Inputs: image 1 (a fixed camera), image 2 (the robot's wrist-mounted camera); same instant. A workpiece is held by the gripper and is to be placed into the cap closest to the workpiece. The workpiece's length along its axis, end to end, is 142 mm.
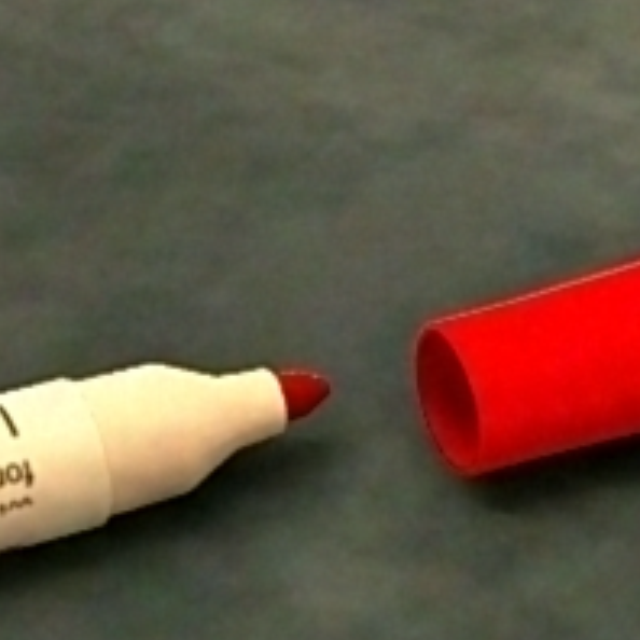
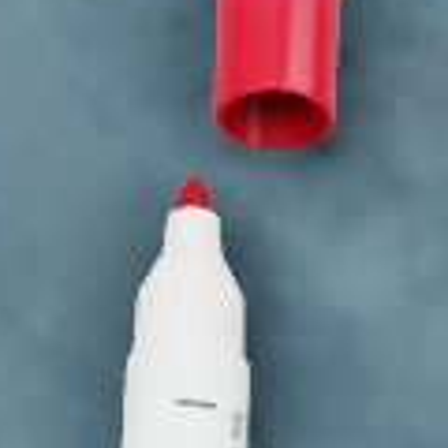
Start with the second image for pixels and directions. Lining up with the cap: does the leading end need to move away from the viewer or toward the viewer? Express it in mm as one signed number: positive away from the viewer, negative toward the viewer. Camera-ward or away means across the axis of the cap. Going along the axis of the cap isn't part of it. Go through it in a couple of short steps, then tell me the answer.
The second image: leading end at (195, 179), cap at (274, 120)
The first image: leading end at (327, 386), cap at (447, 400)
Let g be the gap along the axis, d the offset away from the second image's camera, and s the offset to the right in the second image
s ≈ -9.6 mm
In the second image it looks 8.0 mm out along the axis: 0.84 g + 0.55 d + 0.02 s = 8.0
In the first image it looks -4.4 mm across the axis (down is positive): 0.79 d + 0.62 s = -4.4
Solving: g = 8.5 mm, d = 2.0 mm
So: -2.0
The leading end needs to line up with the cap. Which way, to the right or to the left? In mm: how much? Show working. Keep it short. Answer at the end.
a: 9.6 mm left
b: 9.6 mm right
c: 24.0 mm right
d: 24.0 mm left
Leading end at (195, 179), cap at (274, 120)
Gap along the axis ≈ 8.5 mm
Pushed straight in, it lands at (198, 124)
Its miss has a component of 75.3 px to the left
Scale that way ≈ 7.86 px/mm
Offset = 75.3 / 7.86 = 9.6 mm
So: b
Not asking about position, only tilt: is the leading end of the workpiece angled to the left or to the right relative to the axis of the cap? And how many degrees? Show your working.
Leading end at (195, 179)
30 mm back along its center line: (186, 395)
If it were straight, that would be at (180, 397)
The difference has a component of 6.1 px to the right
At about 8.48 px/mm, that's 6.1 / 8.48 = 0.7 mm
Its tail end leans asin(0.7 / 30) = 1° that way, so its leading end points to the left
So: Left, 1 degree
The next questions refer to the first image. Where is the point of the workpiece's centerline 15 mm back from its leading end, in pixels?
(188, 423)
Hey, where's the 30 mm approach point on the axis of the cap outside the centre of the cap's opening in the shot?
(162, 477)
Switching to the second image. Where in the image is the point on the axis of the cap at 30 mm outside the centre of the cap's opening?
(265, 330)
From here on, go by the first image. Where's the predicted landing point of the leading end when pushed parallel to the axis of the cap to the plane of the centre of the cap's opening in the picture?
(404, 366)
